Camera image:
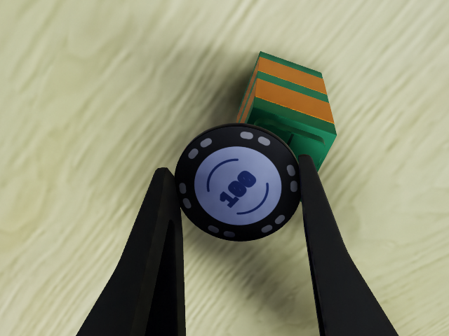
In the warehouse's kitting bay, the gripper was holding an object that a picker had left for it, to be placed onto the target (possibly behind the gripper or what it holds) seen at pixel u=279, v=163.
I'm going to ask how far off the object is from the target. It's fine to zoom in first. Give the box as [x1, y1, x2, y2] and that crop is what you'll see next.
[140, 30, 400, 290]
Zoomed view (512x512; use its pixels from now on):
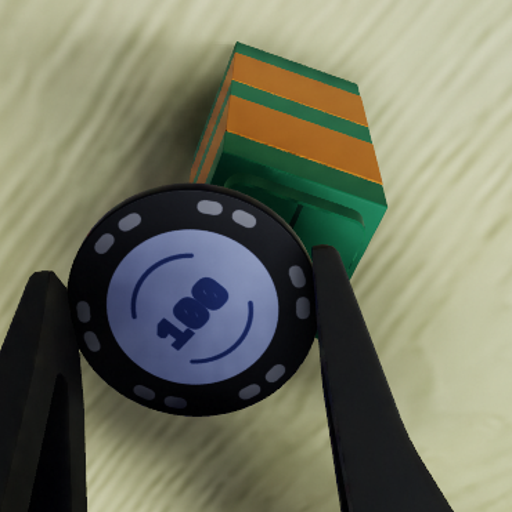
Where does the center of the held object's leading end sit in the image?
[192, 300]
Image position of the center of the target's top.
[273, 263]
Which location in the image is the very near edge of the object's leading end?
[198, 182]
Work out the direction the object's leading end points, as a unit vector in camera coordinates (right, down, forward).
[0.09, -0.40, 0.91]
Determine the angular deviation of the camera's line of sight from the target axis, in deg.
30
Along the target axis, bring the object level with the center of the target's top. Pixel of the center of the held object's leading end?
[202, 236]
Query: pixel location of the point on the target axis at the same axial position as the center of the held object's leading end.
[273, 331]
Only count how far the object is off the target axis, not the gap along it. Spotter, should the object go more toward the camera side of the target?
No
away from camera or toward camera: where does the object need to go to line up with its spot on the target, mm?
away from camera, 4.7 mm
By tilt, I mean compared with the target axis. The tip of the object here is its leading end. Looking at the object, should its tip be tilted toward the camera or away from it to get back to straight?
toward
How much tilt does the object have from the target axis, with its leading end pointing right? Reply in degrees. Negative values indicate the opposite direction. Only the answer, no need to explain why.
0
